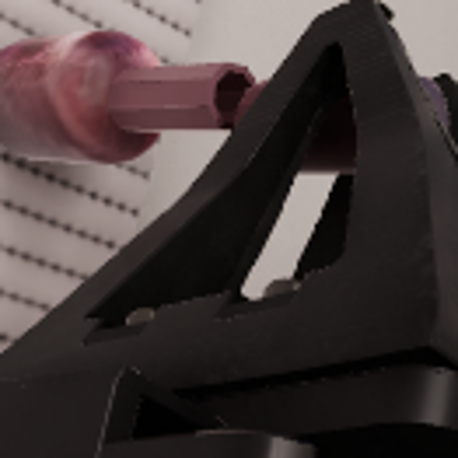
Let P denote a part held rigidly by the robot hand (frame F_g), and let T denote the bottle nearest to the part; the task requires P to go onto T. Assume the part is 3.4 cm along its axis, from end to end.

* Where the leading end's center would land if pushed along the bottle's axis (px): (249, 127)
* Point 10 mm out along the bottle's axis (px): (274, 95)
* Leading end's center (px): (266, 127)
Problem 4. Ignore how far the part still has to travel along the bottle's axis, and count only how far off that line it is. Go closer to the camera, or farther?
Closer.
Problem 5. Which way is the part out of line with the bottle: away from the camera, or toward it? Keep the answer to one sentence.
It is out of line away from the camera.
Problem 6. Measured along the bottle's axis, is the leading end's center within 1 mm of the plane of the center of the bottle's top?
No
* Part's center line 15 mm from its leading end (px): (331, 125)
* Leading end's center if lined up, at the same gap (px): (251, 96)
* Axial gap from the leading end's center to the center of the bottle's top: 4.3 mm
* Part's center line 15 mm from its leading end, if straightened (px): (330, 126)
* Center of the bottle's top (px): (234, 97)
